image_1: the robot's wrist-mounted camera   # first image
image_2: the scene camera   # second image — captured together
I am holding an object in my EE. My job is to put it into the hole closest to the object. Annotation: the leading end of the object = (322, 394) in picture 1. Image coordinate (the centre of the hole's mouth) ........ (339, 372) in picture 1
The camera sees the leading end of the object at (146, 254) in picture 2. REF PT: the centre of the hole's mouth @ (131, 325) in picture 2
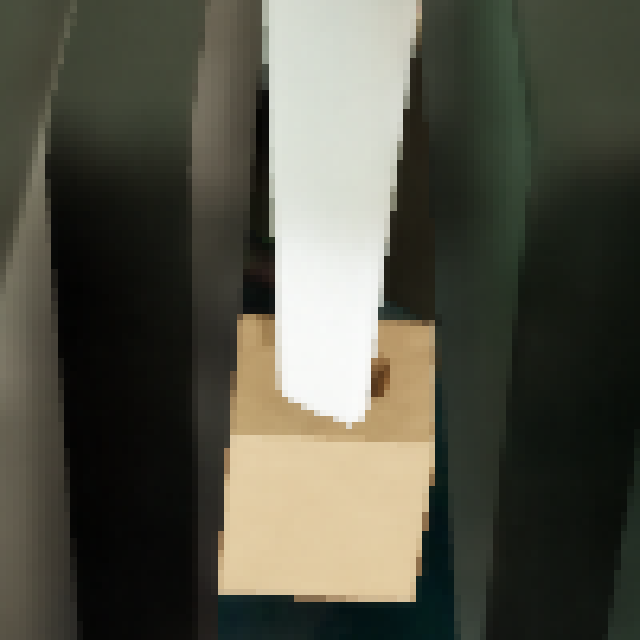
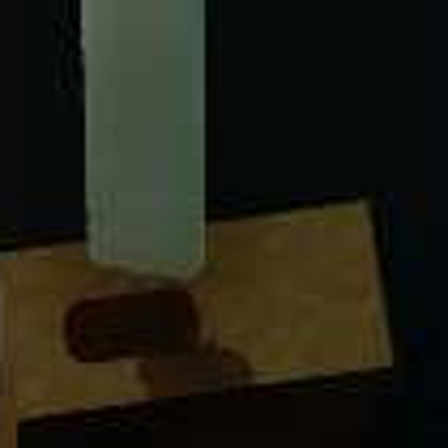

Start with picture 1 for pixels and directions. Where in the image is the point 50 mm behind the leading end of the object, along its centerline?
(331, 195)
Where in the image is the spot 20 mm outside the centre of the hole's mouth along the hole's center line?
(348, 248)
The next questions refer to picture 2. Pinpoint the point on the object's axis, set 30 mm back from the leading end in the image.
(143, 20)
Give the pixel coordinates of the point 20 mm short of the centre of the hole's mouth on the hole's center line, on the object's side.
(138, 248)
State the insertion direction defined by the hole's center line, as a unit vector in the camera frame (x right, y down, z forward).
[0.00, 0.26, 0.96]
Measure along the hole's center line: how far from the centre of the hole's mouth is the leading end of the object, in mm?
3.3 mm
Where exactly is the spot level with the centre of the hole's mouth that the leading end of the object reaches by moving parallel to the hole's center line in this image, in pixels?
(144, 266)
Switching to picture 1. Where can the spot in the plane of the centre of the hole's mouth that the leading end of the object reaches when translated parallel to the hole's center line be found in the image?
(321, 413)
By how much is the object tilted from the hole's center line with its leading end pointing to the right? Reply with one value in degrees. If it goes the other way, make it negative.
0.1
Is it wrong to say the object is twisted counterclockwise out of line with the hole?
Yes
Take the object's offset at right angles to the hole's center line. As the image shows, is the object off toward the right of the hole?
No
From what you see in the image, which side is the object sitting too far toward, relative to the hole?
The left
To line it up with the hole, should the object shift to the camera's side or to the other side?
the other side
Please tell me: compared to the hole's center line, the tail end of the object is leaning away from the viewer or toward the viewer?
Toward
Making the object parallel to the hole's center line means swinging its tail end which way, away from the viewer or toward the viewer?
Away
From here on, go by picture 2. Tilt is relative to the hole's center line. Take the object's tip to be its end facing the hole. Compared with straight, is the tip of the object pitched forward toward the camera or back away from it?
The tip is pitched forward toward the camera.
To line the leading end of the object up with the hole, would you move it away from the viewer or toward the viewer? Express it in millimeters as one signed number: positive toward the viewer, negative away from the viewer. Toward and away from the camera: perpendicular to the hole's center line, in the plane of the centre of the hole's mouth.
4.3
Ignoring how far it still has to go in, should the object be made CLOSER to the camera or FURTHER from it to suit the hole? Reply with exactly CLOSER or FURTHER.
CLOSER
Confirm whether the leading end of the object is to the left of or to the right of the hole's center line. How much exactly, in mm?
Right, 0.5 mm
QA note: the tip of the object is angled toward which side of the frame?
Right
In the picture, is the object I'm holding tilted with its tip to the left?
No
